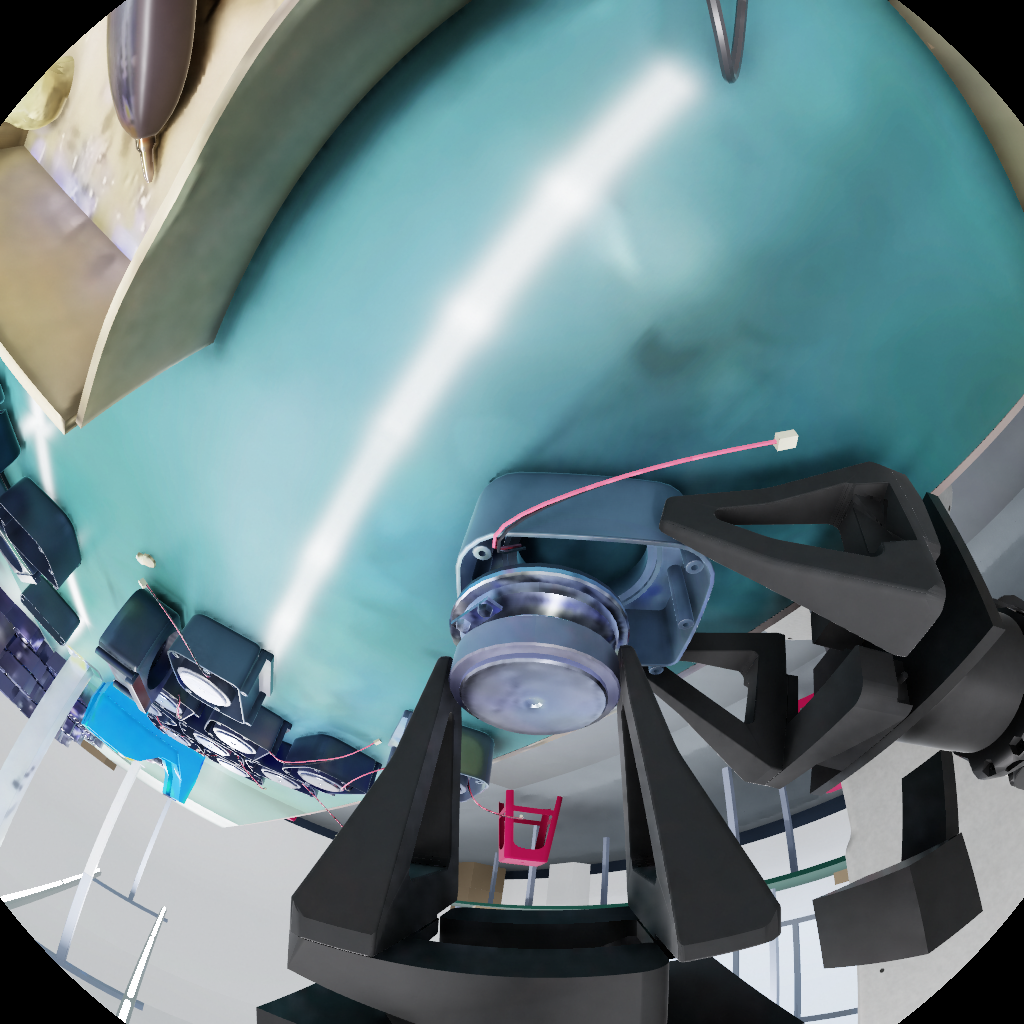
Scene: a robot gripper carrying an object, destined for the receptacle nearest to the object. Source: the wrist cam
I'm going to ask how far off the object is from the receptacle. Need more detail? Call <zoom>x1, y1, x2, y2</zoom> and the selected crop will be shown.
<zoom>350, 390, 890, 930</zoom>
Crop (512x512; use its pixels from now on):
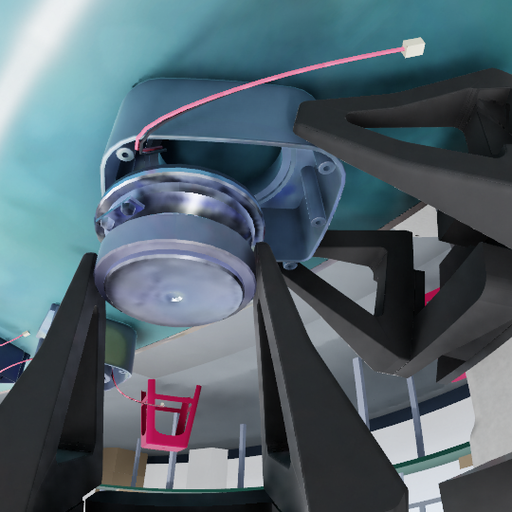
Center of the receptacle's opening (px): [220, 208]
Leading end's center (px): [179, 226]
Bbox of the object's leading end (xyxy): [97, 164, 263, 272]
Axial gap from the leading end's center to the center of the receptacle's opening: 9.6 mm
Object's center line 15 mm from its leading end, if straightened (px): [175, 266]
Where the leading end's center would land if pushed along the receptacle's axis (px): [181, 203]
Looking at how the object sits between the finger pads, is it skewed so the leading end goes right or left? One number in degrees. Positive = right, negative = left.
3
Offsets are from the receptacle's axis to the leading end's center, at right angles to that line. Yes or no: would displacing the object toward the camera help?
No
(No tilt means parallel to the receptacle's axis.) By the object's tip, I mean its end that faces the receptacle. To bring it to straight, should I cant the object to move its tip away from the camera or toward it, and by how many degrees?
Tip toward the camera, 2°
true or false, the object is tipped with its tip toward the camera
false
